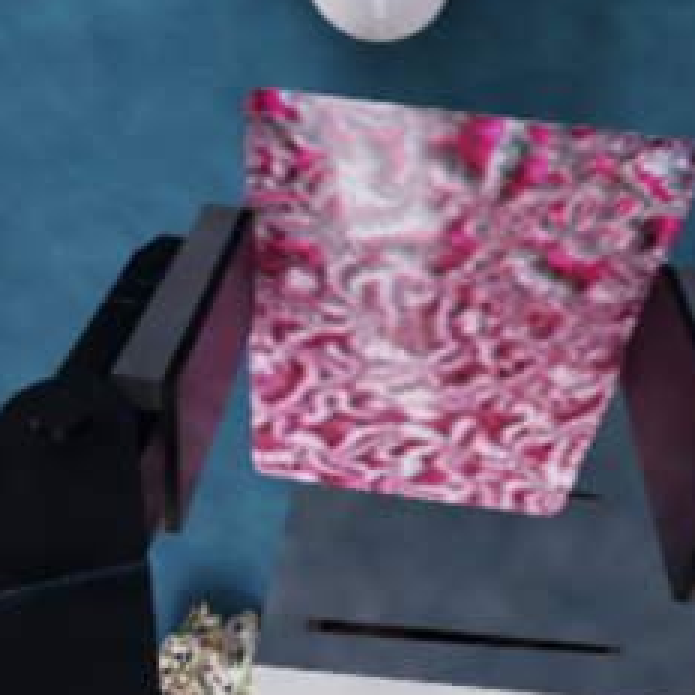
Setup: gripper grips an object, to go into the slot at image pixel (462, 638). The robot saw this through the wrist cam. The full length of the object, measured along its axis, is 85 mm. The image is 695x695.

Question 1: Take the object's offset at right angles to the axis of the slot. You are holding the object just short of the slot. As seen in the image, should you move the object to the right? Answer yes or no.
Yes
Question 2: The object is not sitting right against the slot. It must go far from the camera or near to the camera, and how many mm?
Near to the camera, by 6.0 mm.
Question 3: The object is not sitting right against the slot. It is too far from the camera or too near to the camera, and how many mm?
Too far from the camera, by 6.0 mm.
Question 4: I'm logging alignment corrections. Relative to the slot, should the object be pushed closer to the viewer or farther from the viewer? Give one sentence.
It should be pushed closer to the viewer.
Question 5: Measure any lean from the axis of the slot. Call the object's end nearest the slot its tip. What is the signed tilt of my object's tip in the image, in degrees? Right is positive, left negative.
-6°
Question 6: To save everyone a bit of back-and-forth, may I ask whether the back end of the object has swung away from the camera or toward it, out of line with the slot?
Toward
